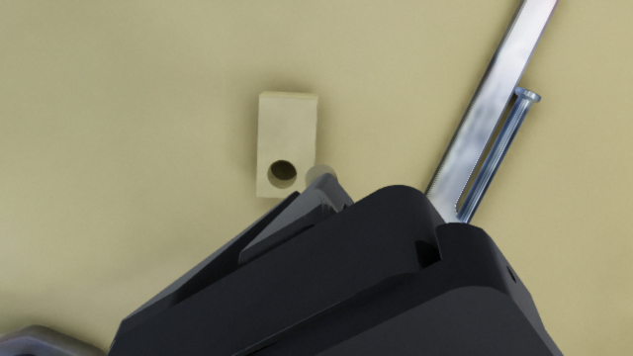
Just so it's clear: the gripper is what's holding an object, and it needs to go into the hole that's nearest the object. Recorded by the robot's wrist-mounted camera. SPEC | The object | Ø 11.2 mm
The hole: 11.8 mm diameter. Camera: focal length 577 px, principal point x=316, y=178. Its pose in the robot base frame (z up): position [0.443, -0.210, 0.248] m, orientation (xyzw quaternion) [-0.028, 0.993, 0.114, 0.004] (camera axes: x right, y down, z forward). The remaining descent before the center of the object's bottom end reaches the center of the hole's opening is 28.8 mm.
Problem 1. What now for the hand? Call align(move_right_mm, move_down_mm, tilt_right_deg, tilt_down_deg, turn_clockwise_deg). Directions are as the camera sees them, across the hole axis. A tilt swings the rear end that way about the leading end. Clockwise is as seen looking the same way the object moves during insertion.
align(-15.7, 5.2, -5, -13, 0)
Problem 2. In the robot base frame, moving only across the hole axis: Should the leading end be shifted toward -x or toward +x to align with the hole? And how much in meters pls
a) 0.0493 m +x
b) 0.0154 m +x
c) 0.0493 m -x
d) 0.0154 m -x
b
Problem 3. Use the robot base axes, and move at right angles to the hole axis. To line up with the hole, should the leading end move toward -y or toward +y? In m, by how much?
0.0060 m +y
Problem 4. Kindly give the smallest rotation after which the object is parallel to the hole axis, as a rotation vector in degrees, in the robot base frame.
[13, 6, 0]
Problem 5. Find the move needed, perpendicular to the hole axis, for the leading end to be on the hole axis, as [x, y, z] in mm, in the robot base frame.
[15.4, 6.0, 0.0]
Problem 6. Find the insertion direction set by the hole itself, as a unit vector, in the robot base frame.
[0.00, 0.00, -1.00]
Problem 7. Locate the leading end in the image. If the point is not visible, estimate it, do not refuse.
x=320, y=178
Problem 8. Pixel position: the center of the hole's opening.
x=282, y=174
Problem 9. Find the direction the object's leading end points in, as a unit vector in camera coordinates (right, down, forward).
[-0.08, -0.44, 0.89]
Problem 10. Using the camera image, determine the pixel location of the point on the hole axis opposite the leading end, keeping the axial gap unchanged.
x=276, y=192
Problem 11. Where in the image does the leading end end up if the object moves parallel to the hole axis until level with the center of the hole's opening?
x=321, y=162
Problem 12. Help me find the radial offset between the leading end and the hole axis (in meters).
0.0165
